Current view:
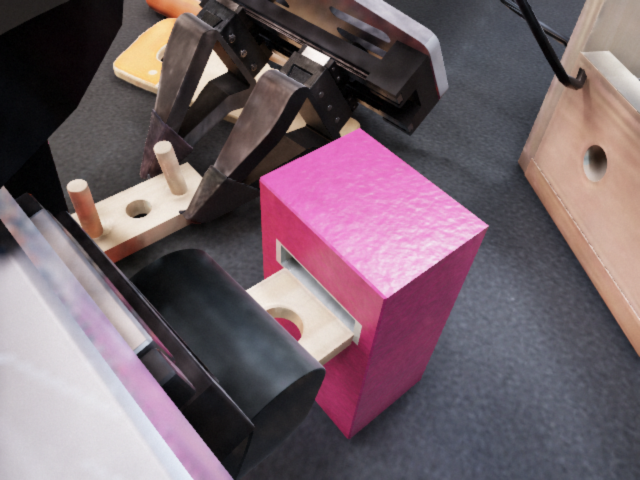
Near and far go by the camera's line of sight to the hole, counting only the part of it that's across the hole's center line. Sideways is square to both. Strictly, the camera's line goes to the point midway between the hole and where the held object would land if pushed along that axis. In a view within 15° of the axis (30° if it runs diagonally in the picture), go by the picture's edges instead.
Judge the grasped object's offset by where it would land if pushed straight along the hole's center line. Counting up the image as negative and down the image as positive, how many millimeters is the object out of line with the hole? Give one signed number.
+4 mm
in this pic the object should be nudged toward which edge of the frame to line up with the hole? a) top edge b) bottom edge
a
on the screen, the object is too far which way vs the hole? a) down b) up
a
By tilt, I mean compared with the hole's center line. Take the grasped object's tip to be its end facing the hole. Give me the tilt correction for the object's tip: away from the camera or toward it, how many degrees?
Toward the camera, 5°
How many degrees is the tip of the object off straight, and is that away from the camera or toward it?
5°, away from the camera
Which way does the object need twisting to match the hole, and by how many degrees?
Counterclockwise, 2°
